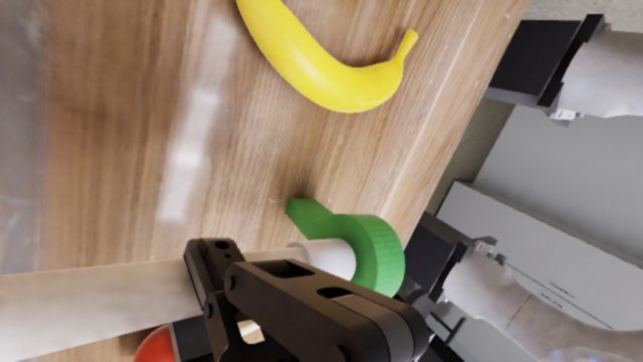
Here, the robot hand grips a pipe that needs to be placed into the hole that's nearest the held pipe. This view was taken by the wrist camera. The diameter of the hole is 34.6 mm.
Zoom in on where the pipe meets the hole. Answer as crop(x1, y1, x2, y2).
crop(290, 200, 400, 310)
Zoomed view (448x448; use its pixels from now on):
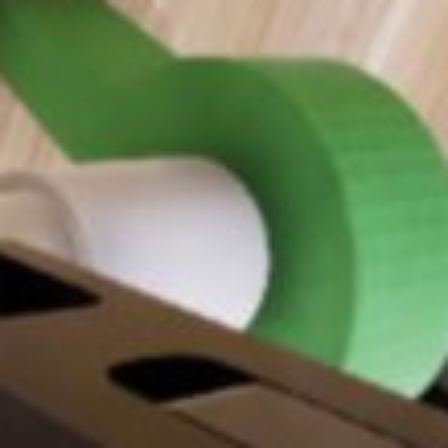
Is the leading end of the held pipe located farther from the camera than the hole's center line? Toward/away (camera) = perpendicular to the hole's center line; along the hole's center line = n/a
No
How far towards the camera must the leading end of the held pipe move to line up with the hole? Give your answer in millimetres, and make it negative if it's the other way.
-4.6
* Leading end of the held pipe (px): [195, 248]
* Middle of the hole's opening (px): [201, 250]
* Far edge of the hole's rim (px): [143, 259]
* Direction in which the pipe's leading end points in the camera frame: [0.68, 0.10, 0.72]
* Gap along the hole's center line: 5.8 mm
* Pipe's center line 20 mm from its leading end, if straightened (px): [114, 261]
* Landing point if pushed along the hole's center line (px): [217, 245]
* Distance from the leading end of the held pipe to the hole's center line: 4.6 mm
